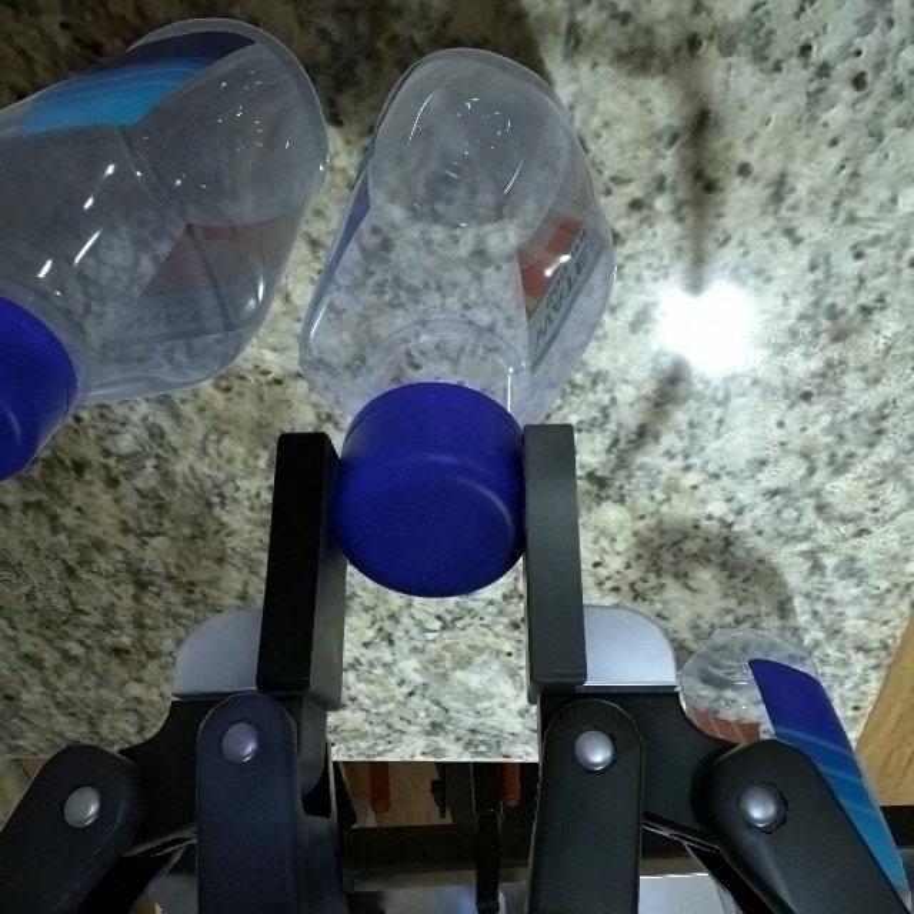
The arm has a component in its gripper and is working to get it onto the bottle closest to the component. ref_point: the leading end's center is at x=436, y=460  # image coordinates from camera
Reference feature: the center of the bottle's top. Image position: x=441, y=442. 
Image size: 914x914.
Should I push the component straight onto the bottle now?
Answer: Not yet. Shift the component 1 mm right and 2 mm farther from the camera. Then push it straight on.

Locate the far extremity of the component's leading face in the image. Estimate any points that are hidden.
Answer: x=429, y=528

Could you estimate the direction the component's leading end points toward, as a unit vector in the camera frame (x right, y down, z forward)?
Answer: [0.03, -0.62, 0.79]

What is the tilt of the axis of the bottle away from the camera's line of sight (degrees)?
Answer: 37°

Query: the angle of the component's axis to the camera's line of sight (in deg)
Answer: 38°

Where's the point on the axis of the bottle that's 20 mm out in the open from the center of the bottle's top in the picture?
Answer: x=433, y=519

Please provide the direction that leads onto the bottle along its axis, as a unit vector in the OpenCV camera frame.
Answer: [0.04, -0.61, 0.79]

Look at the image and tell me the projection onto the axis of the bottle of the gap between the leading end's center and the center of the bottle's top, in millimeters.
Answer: 8 mm

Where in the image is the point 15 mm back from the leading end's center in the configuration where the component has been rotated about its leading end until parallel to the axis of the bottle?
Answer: x=429, y=521
